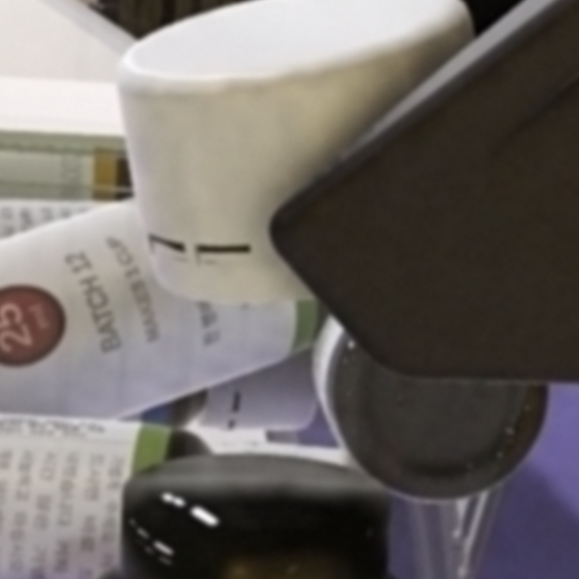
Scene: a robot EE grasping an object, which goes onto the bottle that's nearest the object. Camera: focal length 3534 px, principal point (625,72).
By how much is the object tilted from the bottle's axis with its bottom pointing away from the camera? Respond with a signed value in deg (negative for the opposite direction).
3
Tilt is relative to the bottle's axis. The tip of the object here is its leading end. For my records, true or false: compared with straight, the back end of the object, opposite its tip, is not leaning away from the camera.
True
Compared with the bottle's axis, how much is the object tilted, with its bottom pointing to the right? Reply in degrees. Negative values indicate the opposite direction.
13
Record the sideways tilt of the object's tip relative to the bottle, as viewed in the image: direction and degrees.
Right, 13°
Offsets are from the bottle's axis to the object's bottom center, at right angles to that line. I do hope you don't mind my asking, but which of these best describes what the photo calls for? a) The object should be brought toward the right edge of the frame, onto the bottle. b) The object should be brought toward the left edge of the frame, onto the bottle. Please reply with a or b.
b
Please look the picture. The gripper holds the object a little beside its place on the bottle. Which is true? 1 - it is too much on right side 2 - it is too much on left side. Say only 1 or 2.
1
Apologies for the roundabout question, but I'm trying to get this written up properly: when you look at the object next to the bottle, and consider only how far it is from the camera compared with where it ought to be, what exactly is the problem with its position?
It's too far from the camera
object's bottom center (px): (329,244)
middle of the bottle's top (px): (258,493)
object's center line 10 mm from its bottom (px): (299,85)
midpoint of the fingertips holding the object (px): (296,250)
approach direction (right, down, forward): [-0.07, 0.98, 0.19]
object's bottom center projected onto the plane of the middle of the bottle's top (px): (316,477)
